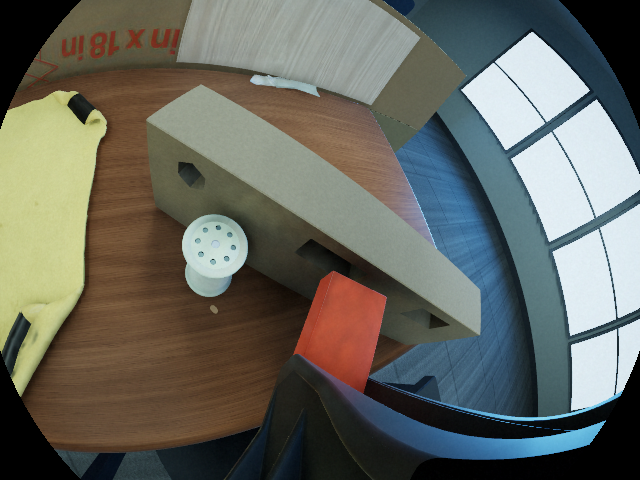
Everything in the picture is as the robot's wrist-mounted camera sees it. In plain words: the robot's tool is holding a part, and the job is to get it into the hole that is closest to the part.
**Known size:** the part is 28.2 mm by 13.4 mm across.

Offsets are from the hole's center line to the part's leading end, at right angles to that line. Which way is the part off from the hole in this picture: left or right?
right

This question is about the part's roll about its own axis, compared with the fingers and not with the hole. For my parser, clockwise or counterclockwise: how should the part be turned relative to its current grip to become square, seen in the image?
clockwise

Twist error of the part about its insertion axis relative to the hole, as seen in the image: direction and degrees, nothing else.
counterclockwise 7.7°

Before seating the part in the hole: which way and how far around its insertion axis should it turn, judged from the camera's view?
clockwise 7.7°
